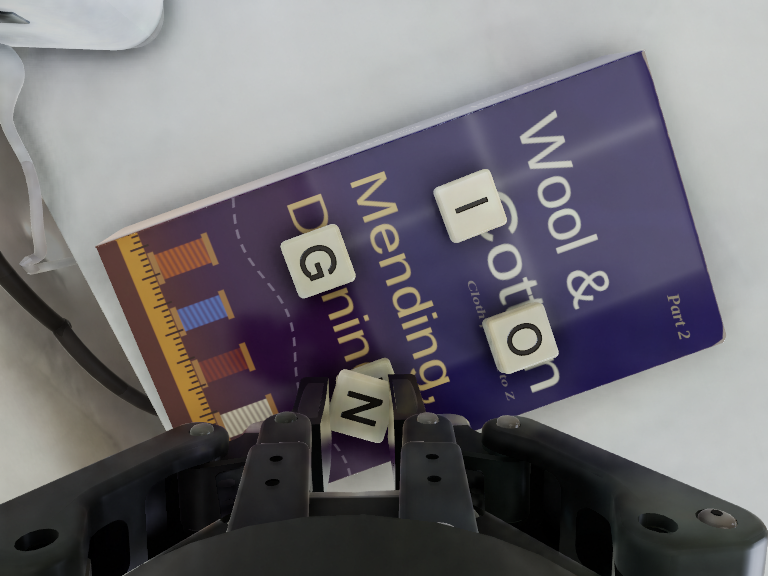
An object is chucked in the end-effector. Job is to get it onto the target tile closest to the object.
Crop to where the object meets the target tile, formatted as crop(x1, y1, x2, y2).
crop(280, 290, 440, 450)
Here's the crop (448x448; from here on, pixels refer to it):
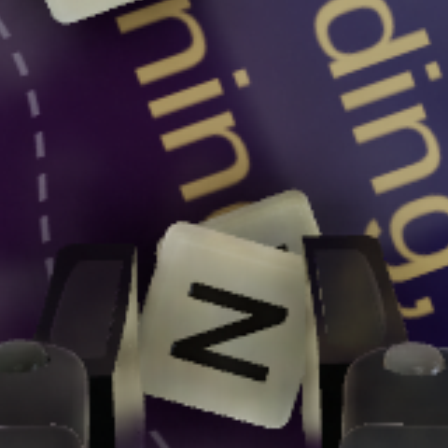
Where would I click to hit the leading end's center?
(228, 319)
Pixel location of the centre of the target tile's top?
(255, 294)
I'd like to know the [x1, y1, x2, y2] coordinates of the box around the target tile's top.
[150, 192, 359, 395]
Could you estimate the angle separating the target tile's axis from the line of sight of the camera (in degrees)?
18 deg
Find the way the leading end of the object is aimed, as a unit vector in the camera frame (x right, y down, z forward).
[-0.04, -0.14, 0.99]
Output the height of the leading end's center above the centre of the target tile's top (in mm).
10.0 mm
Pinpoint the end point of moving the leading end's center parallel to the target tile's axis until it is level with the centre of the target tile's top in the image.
(227, 292)
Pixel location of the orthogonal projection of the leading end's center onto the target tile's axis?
(257, 322)
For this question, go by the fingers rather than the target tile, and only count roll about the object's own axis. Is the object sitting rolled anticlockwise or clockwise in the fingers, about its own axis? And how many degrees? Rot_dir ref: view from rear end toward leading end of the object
clockwise, 18 deg
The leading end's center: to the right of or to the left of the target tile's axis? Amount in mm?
left, 3.3 mm
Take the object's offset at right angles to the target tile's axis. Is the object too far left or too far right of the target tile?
left
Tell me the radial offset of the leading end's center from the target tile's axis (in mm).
3.3 mm
